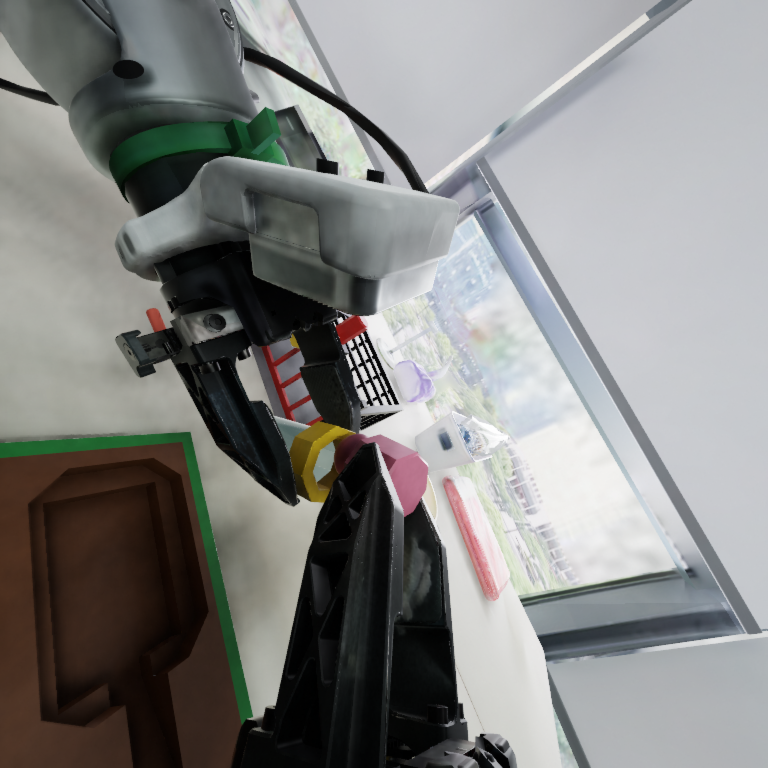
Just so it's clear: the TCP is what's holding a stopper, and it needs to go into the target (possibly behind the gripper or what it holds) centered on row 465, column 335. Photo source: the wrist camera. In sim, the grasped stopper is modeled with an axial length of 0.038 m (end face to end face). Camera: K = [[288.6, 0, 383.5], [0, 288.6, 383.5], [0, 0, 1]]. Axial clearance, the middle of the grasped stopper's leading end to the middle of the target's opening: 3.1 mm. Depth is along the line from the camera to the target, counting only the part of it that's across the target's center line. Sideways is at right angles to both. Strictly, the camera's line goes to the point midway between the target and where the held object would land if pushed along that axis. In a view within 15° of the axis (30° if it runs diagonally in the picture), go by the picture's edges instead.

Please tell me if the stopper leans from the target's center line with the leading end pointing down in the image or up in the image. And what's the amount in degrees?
Up, 9°
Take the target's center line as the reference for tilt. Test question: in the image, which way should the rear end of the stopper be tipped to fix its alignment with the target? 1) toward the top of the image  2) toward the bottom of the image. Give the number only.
1
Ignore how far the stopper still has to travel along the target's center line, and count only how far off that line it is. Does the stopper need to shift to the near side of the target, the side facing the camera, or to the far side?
near
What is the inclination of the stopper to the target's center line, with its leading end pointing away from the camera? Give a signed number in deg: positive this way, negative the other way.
5
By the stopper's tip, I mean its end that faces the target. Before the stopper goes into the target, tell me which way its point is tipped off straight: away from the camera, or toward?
Away
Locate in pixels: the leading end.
(350, 452)
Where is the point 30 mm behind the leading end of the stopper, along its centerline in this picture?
(392, 479)
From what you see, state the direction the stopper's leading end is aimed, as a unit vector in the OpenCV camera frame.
[-0.66, -0.19, 0.72]
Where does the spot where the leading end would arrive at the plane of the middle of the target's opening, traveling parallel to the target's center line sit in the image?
(345, 451)
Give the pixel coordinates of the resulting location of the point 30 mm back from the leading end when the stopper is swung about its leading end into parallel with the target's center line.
(400, 469)
